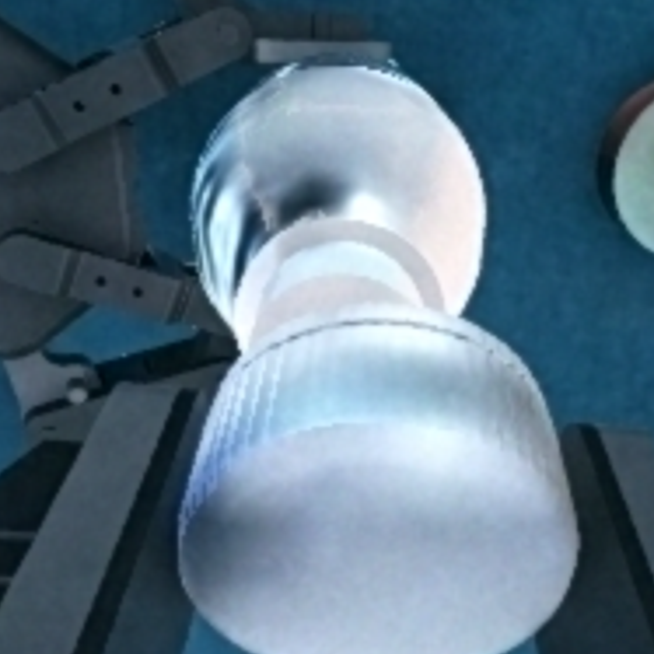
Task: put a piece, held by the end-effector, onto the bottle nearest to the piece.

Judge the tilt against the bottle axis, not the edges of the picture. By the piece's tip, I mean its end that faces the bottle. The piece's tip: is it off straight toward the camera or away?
Toward, by 15.5°.
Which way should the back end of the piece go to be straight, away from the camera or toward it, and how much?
Toward the camera, 15.5 degrees.
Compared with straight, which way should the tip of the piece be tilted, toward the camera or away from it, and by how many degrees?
Away from the camera, 15.5°
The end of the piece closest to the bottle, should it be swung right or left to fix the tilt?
It should be swung left.
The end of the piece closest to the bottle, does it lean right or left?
It leans right.
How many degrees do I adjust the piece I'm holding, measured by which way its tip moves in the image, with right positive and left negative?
-4.0°
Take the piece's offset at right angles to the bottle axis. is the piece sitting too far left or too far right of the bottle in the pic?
too far right
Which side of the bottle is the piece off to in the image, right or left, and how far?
Right, 4 mm
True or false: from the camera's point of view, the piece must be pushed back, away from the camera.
True
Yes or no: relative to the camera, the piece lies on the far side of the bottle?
No
